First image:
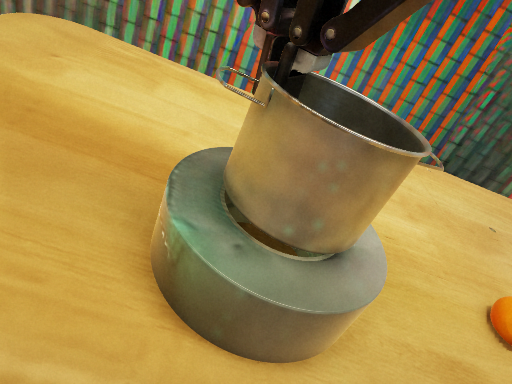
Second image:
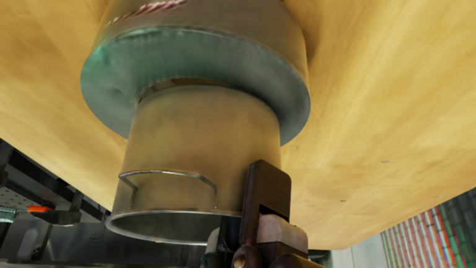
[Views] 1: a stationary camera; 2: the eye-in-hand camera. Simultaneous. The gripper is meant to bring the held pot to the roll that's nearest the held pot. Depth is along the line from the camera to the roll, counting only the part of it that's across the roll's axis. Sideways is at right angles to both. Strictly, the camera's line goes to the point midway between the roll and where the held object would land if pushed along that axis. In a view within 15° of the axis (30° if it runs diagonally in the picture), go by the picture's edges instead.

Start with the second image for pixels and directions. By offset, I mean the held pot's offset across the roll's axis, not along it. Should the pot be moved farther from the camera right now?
No
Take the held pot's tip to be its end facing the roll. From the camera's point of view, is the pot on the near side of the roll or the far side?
The far side.
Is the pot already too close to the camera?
No
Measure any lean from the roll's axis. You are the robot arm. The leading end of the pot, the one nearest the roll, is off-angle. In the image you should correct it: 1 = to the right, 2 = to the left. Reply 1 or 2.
1
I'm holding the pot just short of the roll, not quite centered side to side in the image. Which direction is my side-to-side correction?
Leftward.
